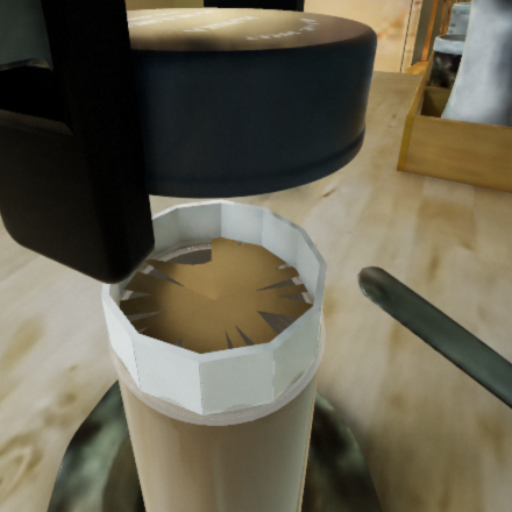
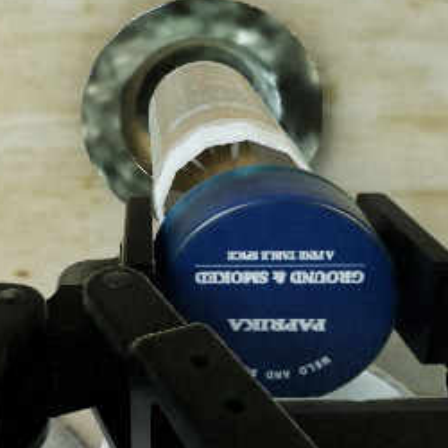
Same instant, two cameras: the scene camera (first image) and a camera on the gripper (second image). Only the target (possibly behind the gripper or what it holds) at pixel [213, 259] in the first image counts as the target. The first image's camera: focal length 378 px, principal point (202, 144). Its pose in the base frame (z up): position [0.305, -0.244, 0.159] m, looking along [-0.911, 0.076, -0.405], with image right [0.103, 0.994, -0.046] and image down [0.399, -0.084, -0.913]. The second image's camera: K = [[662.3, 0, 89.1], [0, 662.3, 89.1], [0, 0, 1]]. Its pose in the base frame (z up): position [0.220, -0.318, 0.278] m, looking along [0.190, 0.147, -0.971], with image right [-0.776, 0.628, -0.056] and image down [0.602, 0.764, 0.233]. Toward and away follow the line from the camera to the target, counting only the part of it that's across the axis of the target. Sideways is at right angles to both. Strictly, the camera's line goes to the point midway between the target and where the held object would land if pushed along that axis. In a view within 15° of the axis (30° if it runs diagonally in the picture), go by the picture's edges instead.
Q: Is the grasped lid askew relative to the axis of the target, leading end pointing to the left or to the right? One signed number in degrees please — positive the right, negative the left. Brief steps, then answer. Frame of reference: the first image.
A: Leading end at (204, 118)
10 mm back along its center line: (204, 61)
If it were straight, that would be at (201, 60)
The difference has a component of 2.5 px to the right
At about 6.1 px/mm, that's 2.5 / 6.1 = 0.4 mm
Its tail end leans asin(0.4 / 10) = 2° that way, so its leading end points to the left
Final answer: -2
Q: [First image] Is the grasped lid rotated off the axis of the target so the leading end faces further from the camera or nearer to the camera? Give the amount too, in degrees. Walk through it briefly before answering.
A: If it were straight, the grasped lid would be seen about 70° from end-on
It's seen about 69° from end-on
Its tail end leans 70 - 69 = 1° nearer to the camera, so its leading end points further from the camera
Final answer: further, 1°
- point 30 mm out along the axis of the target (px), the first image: (207, 124)
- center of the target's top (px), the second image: (239, 213)
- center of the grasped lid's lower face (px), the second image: (261, 267)
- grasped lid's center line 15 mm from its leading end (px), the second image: (276, 305)
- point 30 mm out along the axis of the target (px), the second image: (260, 266)
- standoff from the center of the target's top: 31.1 mm
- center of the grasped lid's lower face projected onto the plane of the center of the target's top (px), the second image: (239, 211)
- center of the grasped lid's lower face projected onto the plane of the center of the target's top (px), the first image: (211, 258)
